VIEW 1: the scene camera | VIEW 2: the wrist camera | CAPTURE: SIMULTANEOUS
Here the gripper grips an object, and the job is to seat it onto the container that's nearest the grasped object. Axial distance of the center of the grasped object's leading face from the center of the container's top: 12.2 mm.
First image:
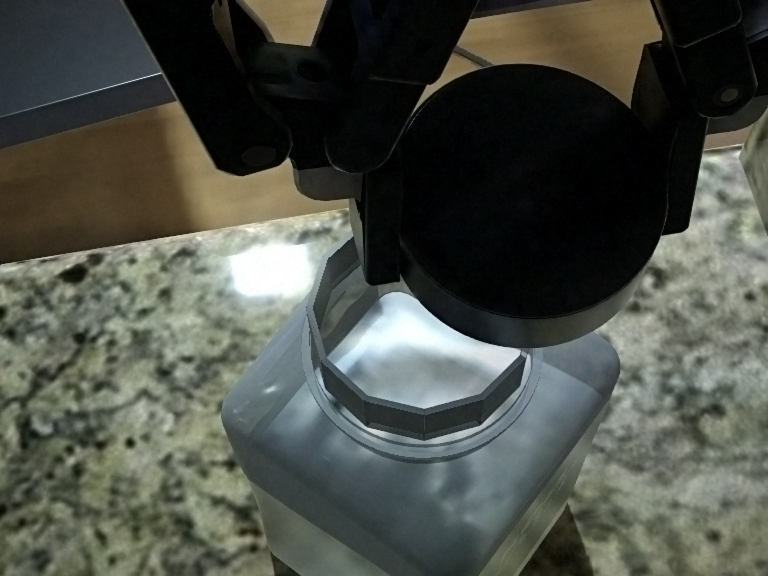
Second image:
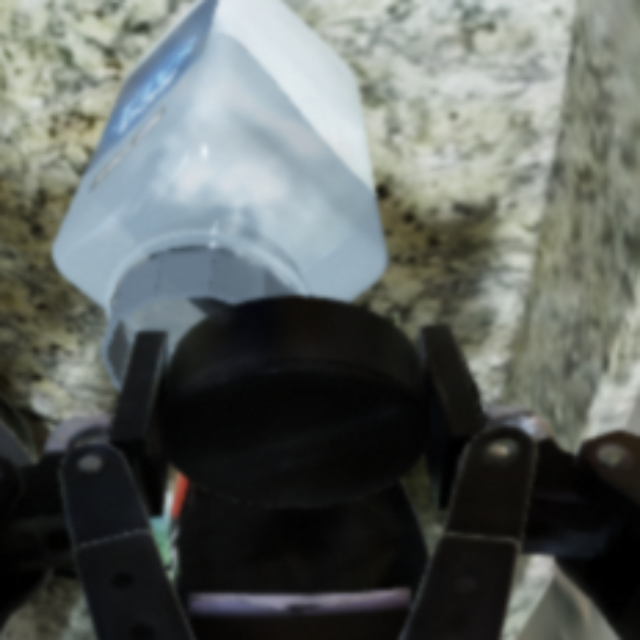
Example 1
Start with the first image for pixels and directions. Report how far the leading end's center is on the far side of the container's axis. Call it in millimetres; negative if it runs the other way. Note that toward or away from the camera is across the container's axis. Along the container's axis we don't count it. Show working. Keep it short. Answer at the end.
The first image: leading end at (519, 224), container at (422, 306)
The second image: leading end at (295, 378), container at (202, 366)
Let g be the gap along the axis, d the offset away from the first image's camera, and s the offset to the right in the first image
s ≈ 18.8 mm
In the first image it looks 17.6 mm out along the axis: 0.43 g + 0.9 d - 0.07 s = 17.6
In the second image it looks 0.2 mm out along the axis: 0.74 g - 0.66 d + 0.07 s = 0.2
Solving: g = 12.1 mm, d = 15.2 mm
Answer: 15.2
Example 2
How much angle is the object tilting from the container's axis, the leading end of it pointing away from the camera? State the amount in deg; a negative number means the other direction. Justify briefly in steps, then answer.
If it were straight, the object would be seen about 29° from end-on
It's seen about 25° from end-on
Its back end leans 29 - 25 = 4° closer to the camera, so its leading end points farther from the camera
Answer: 4
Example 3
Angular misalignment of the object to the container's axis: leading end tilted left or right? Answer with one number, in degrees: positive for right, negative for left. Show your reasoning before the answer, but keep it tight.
Leading end at (519, 224)
10 mm back along its center line: (524, 203)
If it were straight, that would be at (523, 200)
The difference has a component of 1.5 px right
At about 4.95 px/mm, that's 1.5 / 4.95 = 0.3 mm
Its back end leans asin(0.3 / 10) = 2° that way, so its leading end points left
Answer: -2
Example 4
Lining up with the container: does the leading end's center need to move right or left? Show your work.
Leading end at (519, 224), container at (422, 306)
Gap along the axis ≈ 12.2 mm
Pushed straight on, it lands at (515, 251)
Its miss has a component of 87.2 px right
Scale that way ≈ 4.63 px/mm
Offset = 87.2 / 4.63 = 18.8 mm
Answer: left
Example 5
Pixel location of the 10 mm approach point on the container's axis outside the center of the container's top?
(422, 285)
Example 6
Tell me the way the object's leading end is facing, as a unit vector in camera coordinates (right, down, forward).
[0.00, 0.37, 0.93]
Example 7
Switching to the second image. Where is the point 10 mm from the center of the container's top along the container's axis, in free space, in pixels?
(198, 397)
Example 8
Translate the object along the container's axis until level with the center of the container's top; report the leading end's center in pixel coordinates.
(294, 339)
